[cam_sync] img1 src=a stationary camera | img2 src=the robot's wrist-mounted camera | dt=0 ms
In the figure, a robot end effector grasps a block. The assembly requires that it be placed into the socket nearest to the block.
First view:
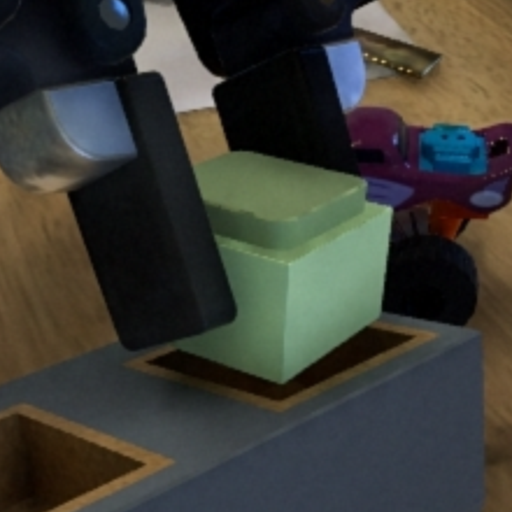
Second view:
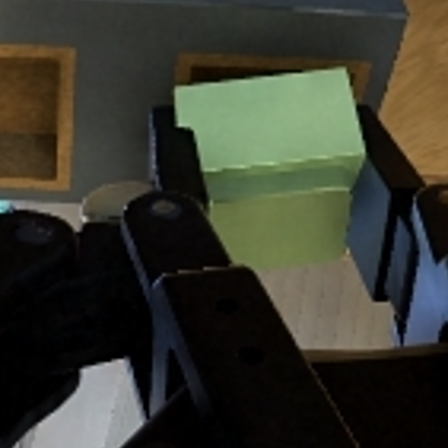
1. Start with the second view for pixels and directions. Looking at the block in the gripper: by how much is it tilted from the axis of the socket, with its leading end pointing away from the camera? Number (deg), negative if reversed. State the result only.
-11

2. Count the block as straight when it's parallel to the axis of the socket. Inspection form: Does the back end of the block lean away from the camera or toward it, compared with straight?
The back end leans 11° away from the camera.

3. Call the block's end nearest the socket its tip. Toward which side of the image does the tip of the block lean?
Right

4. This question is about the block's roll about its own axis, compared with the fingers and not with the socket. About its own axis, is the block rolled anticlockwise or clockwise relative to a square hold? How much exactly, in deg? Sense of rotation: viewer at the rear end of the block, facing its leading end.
9 deg anticlockwise

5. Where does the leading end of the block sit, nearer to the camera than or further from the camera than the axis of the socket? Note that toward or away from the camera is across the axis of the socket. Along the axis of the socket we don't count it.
Nearer

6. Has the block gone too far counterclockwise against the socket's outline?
Yes

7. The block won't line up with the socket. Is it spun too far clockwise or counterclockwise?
It's spun 12° too far counterclockwise.
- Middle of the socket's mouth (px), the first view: (279,349)
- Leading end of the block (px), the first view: (252,322)
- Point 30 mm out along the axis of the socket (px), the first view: (261,166)
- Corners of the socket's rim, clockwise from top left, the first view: (143,362), (280,308), (417,336), (279,402)
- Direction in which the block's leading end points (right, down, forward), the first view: [-0.05, 0.86, 0.52]
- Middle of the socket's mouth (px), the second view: (261,131)
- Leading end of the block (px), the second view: (262,128)
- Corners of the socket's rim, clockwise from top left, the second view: (191,64), (355,73), (321,189), (173,185)
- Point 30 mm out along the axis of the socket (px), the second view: (281,244)
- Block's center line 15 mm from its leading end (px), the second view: (271,193)
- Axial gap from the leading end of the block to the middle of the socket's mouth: 4.3 mm
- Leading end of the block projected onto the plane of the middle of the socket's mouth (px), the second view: (259,114)
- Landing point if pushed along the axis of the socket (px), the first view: (255,346)
